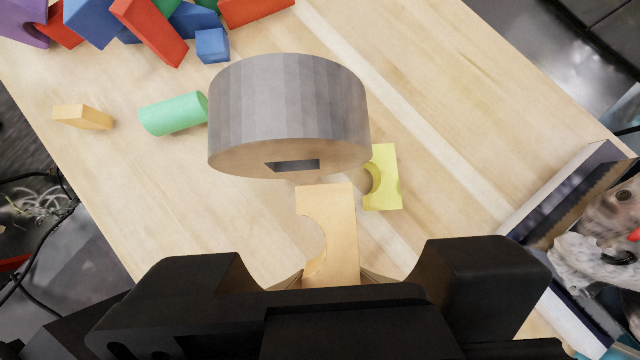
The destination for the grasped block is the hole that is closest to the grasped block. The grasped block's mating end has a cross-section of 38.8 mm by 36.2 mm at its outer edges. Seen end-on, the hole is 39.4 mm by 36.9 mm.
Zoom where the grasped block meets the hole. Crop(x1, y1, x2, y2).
crop(200, 120, 430, 350)
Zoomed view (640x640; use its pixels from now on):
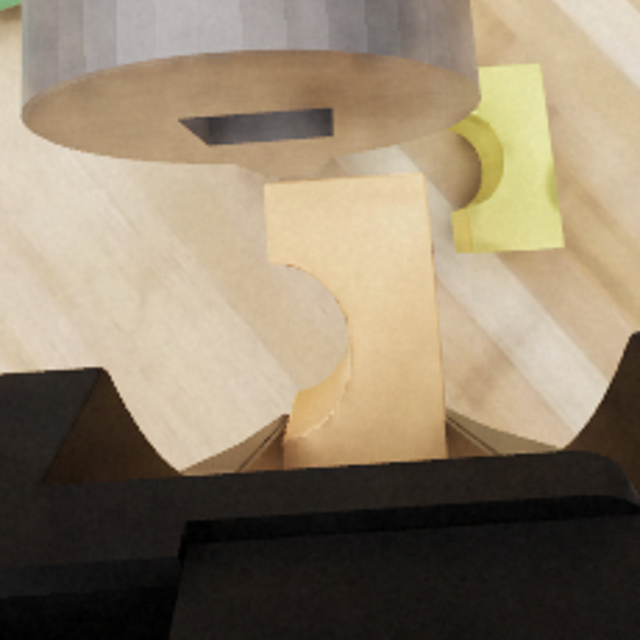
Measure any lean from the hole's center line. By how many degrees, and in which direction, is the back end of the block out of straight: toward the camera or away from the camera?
5°, away from the camera
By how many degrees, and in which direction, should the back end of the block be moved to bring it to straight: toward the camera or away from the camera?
5°, toward the camera
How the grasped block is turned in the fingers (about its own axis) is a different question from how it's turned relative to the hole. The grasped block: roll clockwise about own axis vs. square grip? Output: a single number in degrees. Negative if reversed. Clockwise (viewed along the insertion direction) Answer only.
0
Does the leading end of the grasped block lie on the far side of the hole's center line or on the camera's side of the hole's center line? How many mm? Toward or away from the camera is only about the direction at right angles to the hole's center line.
Hard to tell from this view: somewhere between 16.0 mm to the camera's side and 1.0 mm to the camera's side. A closer look or another angle would help.
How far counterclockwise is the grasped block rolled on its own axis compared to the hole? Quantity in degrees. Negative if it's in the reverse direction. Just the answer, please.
1
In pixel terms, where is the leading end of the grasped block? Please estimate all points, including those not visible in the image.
[344, 180]
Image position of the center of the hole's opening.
[263, 128]
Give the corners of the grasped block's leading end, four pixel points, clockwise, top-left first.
[262, 182], [426, 170], [409, 178], [280, 187]
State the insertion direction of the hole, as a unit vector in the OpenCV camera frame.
[-0.07, -0.99, 0.15]
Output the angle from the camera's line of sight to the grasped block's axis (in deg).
87
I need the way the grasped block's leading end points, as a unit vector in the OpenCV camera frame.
[-0.07, -1.00, 0.07]
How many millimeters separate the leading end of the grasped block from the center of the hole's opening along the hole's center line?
17.1 mm
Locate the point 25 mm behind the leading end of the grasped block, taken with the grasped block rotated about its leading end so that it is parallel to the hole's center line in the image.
[352, 275]
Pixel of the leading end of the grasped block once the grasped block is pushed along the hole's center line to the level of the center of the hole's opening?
[339, 117]
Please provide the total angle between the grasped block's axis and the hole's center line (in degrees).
5
